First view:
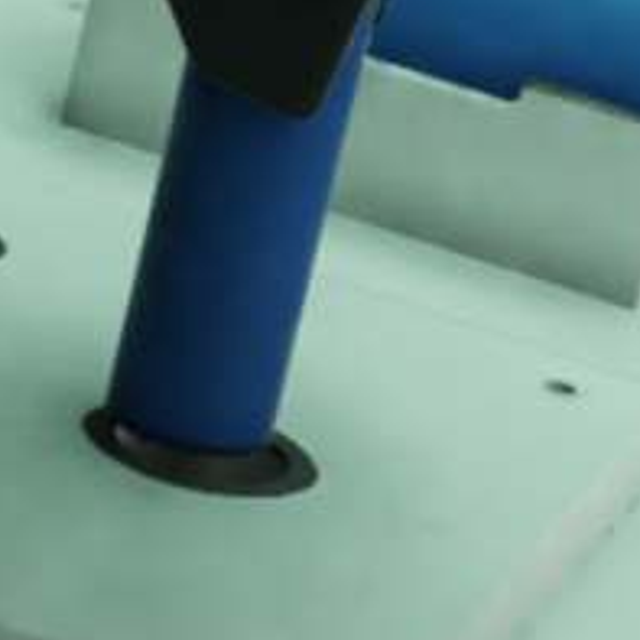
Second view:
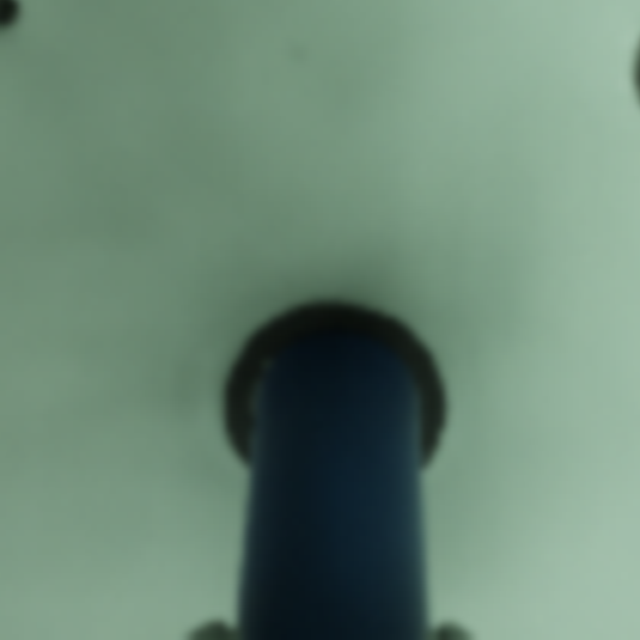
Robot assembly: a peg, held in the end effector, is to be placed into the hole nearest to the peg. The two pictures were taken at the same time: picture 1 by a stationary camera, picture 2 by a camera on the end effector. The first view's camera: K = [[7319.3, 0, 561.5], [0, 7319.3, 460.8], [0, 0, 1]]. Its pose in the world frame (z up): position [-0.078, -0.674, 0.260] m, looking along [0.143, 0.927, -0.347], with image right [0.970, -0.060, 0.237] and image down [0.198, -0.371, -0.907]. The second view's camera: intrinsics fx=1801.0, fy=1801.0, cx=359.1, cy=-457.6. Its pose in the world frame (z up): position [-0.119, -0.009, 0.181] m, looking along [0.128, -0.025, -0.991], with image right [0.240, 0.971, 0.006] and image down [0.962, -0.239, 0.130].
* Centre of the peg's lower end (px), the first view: (187, 424)
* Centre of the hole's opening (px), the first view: (202, 447)
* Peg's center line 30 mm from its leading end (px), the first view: (257, 128)
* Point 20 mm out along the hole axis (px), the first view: (250, 251)
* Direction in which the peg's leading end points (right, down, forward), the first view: [-0.24, 0.91, 0.35]
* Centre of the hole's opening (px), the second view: (335, 408)
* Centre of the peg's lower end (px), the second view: (337, 400)
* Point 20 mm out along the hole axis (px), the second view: (334, 545)
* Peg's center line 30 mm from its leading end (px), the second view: (333, 621)
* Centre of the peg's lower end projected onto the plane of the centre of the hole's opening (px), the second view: (337, 390)
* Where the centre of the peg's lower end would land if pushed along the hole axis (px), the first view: (183, 441)

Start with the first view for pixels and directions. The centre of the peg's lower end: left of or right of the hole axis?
Left

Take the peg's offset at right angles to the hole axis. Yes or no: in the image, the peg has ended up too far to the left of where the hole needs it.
Yes
